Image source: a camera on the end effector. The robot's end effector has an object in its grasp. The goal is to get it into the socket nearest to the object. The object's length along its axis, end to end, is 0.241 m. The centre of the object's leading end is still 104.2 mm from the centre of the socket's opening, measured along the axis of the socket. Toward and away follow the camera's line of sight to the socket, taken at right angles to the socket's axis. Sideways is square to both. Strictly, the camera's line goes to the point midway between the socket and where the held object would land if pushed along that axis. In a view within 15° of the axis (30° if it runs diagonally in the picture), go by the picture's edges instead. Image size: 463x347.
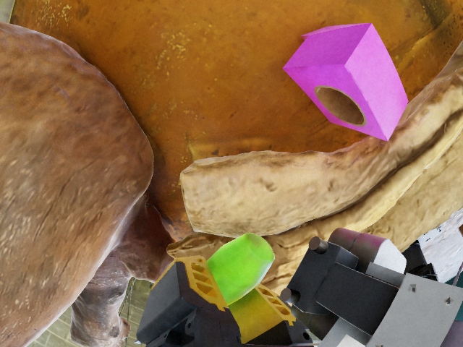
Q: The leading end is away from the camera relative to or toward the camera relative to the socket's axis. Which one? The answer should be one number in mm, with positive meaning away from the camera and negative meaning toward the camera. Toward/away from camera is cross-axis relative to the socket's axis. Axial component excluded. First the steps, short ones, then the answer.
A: Leading end at (261, 245), socket at (340, 106)
Gap along the axis ≈ 104.2 mm
Pushed straight in, it lands at (363, 110)
Its miss has a component of 10.5 px toward the camera
Scale that way ≈ 0.62 px/mm
Offset = 10.5 / 0.62 = 16.9 mm
=> -16.9
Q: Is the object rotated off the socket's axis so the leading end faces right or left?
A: Right
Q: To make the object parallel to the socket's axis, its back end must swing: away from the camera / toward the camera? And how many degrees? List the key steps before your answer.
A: Leading end at (261, 245)
50 mm back along its center line: (215, 286)
If it were straight, that would be at (215, 293)
The difference has a component of 4.8 px away from the camera
At about 0.8 px/mm, that's 4.8 / 0.8 = 6.0 mm
Its back end leans asin(6.0 / 50) = 7° that way, so its leading end points toward the camera
=> Toward, 7°
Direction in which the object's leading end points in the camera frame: [0.60, -0.75, -0.28]
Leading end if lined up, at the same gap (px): (250, 226)
